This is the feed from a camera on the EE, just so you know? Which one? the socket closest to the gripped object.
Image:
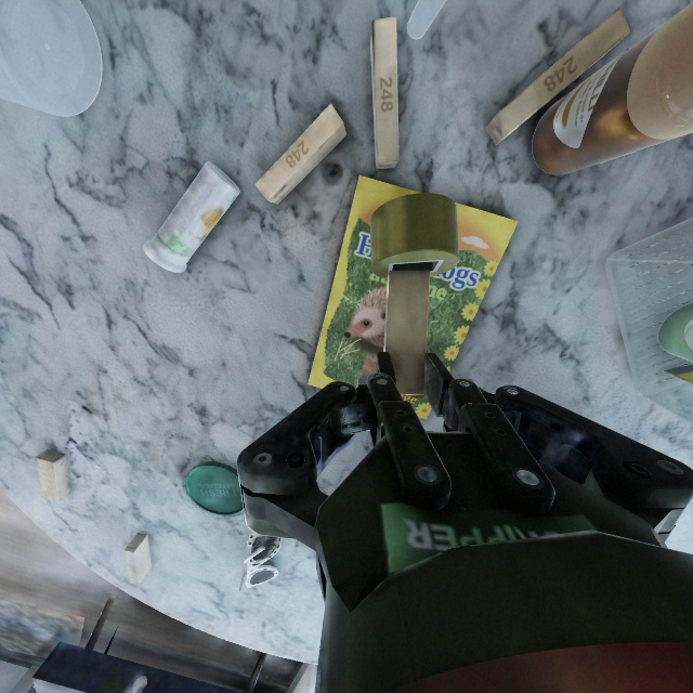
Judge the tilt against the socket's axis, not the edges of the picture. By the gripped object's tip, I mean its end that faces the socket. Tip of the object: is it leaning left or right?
Right.

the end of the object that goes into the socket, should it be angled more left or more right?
left

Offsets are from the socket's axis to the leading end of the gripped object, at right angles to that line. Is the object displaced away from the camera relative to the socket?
Yes

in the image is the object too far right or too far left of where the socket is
too far left

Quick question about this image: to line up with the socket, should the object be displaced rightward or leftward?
It should be displaced rightward.
